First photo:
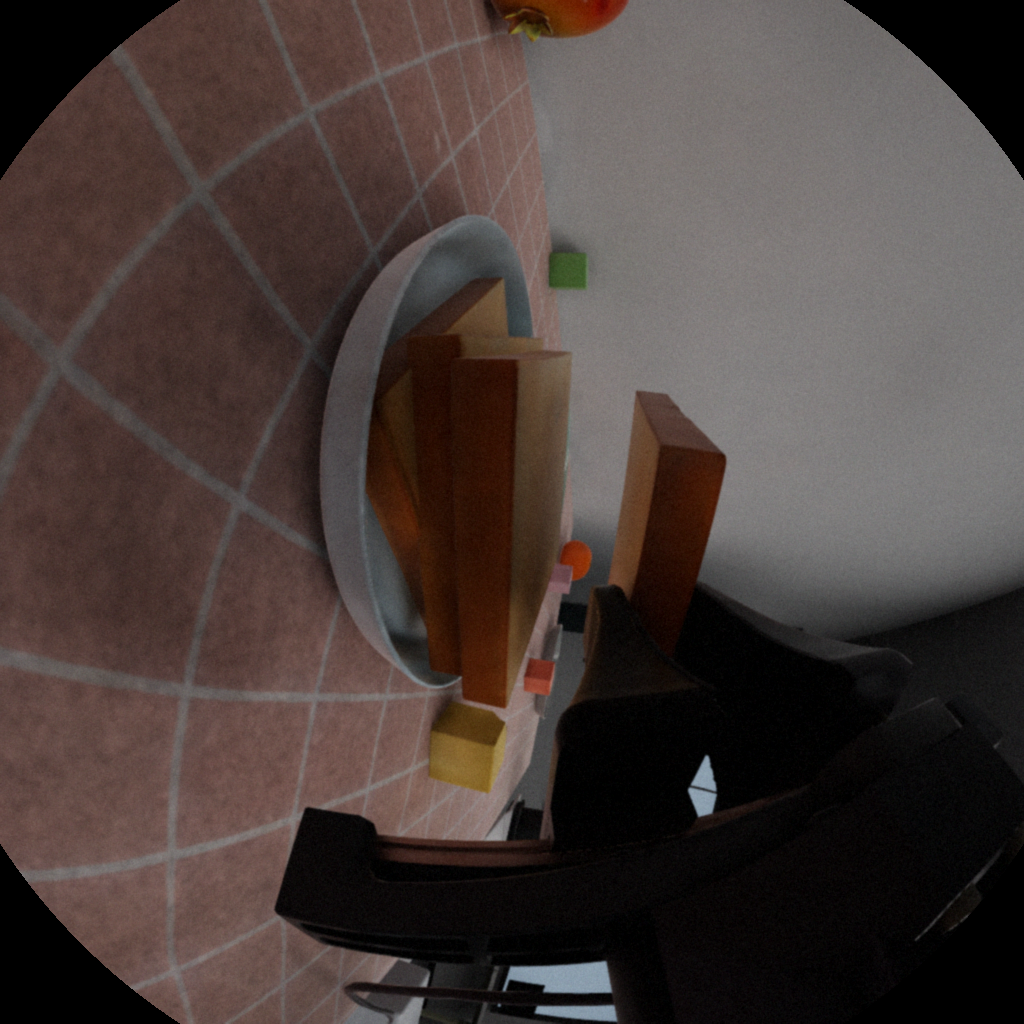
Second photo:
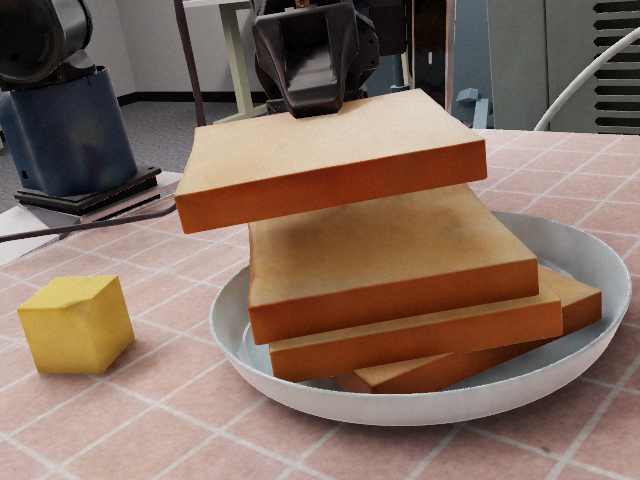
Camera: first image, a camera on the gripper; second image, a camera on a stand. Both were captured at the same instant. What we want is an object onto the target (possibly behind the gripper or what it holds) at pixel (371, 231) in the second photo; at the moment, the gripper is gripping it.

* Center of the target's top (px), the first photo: (547, 499)
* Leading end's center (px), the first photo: (621, 555)
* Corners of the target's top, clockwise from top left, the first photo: (517, 360), (572, 349), (558, 554), (507, 711)
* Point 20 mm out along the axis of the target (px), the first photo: (599, 506)
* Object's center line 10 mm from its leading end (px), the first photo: (647, 558)
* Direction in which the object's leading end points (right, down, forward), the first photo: [-0.97, -0.13, 0.20]
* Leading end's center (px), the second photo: (323, 167)
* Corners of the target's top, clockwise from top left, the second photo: (246, 212), (460, 176), (542, 257), (247, 309)
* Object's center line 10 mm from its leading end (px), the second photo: (319, 144)
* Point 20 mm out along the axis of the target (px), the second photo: (366, 188)
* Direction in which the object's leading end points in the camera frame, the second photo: [0.16, 0.92, 0.36]
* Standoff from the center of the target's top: 31 mm
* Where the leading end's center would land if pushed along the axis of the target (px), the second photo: (333, 233)
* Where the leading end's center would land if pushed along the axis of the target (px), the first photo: (542, 544)
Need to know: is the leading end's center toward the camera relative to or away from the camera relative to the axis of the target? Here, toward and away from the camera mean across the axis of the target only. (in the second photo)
Away
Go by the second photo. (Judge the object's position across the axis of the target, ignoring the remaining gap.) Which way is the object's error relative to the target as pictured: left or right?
Left
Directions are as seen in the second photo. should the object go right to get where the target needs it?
yes
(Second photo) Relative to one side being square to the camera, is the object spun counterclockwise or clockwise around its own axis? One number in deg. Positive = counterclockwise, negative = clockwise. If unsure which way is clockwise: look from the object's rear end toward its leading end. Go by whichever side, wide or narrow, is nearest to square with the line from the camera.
3
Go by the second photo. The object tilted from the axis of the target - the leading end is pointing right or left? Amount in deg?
Right, 1°
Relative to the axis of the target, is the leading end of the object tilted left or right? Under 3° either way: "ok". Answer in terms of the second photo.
ok
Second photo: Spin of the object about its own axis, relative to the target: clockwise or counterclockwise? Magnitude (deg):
Clockwise, 1°
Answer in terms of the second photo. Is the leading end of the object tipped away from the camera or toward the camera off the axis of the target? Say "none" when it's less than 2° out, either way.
none
